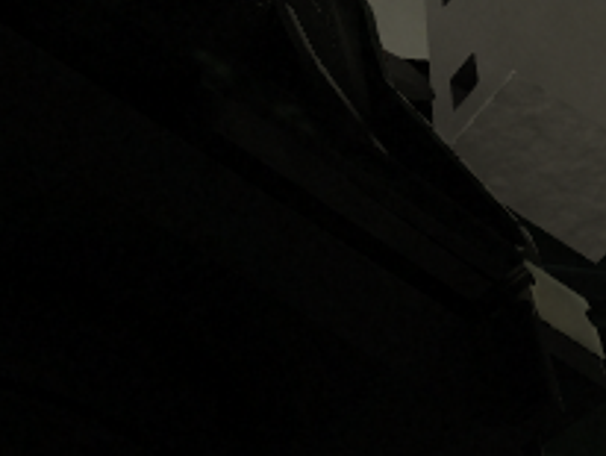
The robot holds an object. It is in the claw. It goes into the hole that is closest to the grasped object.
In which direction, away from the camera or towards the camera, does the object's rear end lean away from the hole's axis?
Towards
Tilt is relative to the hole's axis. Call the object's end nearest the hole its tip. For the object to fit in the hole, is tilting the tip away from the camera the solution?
No
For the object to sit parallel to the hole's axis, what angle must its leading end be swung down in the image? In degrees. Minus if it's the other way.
5
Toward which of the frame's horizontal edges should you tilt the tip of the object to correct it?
Toward the bottom edge
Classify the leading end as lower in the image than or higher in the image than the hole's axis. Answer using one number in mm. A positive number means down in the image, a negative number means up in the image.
5.3
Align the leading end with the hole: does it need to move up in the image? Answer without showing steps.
Yes
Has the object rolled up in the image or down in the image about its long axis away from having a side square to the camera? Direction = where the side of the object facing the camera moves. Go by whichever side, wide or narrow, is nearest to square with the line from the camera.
Down
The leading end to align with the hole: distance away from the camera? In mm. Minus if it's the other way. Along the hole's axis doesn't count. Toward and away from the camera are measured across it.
1.1
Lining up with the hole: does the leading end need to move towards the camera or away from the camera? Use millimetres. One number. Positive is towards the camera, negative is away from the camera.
-1.1
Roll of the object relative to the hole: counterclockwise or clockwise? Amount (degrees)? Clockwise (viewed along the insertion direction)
Can't tell exactly from this view: probably between 32° clockwise and 10° counterclockwise. I'd look again from closer, or from another side.
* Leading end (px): x=431, y=92
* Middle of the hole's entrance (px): x=463, y=81
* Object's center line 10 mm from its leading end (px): x=397, y=75
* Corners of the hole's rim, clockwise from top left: x=474, y=50, x=478, y=83, x=453, y=112, x=449, y=79
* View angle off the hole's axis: 68°
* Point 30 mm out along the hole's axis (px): x=340, y=2
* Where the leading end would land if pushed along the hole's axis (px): x=453, y=105
